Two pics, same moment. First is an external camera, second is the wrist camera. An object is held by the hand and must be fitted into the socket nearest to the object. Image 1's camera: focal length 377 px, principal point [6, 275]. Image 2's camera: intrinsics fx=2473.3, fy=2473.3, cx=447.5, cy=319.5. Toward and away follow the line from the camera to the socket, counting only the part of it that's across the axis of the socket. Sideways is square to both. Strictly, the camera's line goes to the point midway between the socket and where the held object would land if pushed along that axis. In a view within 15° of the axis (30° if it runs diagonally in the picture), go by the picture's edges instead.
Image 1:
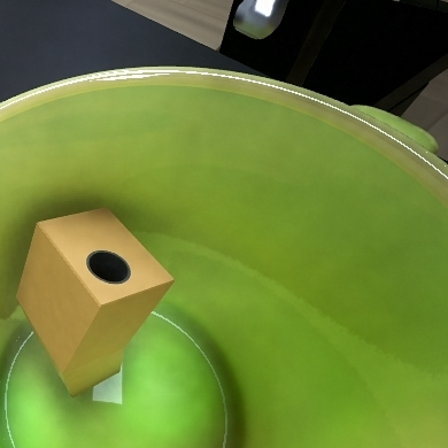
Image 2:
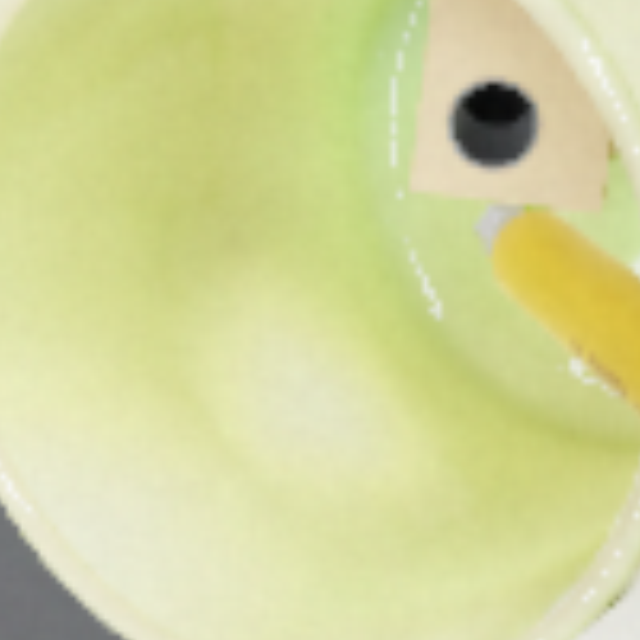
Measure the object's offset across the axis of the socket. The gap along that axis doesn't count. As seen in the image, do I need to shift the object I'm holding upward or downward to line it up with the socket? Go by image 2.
upward
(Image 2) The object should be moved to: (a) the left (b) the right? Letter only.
a
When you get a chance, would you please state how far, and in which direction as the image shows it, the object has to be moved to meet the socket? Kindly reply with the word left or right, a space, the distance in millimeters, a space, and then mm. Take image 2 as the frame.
left 1.2 mm
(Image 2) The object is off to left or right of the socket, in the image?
Right
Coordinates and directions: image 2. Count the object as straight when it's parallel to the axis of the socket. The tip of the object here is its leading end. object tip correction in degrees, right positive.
15
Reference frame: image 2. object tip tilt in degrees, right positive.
-15
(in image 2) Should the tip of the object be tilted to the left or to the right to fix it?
The tip should be tilted to the right.
